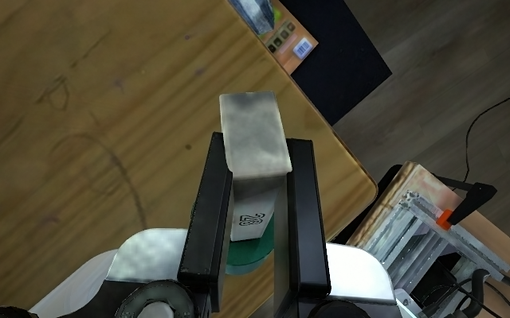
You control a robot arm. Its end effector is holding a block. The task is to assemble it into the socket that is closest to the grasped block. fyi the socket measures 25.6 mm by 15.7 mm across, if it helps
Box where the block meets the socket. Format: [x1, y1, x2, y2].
[160, 90, 360, 290]
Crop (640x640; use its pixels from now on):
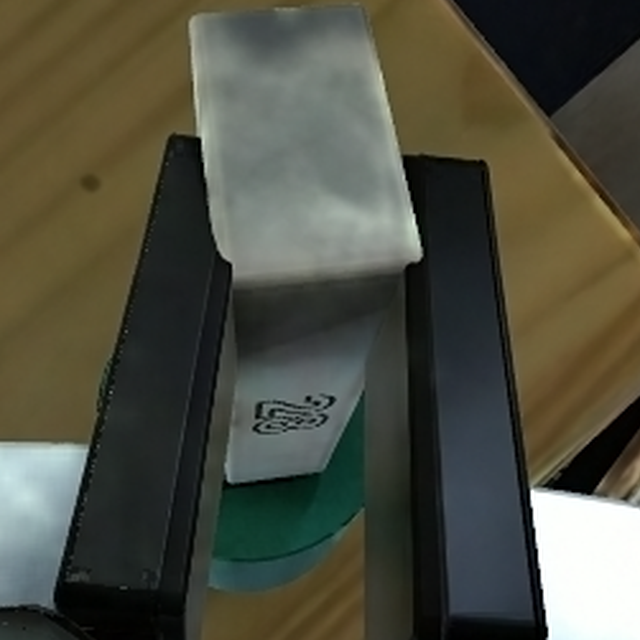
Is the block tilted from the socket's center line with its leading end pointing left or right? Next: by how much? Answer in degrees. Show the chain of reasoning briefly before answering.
Leading end at (266, 397)
50 mm back along its center line: (283, 265)
If it were straight, that would be at (279, 258)
The difference has a component of 4.1 px right
At about 9.81 px/mm, that's 4.1 / 9.81 = 0.4 mm
Its back end leans asin(0.4 / 50) = 0° that way
Answer: 0°
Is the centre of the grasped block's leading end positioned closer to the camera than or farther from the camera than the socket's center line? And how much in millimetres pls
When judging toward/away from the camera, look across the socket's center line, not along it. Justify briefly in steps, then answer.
Leading end at (266, 397), socket at (249, 401)
Gap along the axis ≈ 1.4 mm
Pushed straight in, it lands at (266, 400)
Its miss has a component of 2.1 px farther from the camera
Scale that way ≈ 6.3 px/mm
Offset = 2.1 / 6.3 = 0.3 mm
Answer: 0.3 mm farther
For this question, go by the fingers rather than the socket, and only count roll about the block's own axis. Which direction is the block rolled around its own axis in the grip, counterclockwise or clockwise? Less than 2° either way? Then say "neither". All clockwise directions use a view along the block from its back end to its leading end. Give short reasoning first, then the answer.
Across its leading end, its midline runs from (218, 403) to (313, 392)
Square in the fingers, that would run from (218, 393) to (314, 402)
So it's rolled about 13° counterclockwise
Answer: counterclockwise
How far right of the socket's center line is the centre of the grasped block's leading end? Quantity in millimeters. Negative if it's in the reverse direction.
2.6
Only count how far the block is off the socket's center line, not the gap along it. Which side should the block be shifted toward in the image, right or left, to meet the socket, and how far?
Left, 2.6 mm
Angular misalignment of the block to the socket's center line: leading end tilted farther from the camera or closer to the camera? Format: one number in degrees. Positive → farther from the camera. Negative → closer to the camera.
1
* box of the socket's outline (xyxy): [193, 320, 309, 491]
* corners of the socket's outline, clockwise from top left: (193, 329), (289, 320), (309, 479), (204, 491)
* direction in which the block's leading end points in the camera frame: [-0.07, 0.46, 0.89]
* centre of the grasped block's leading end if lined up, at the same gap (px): (249, 399)
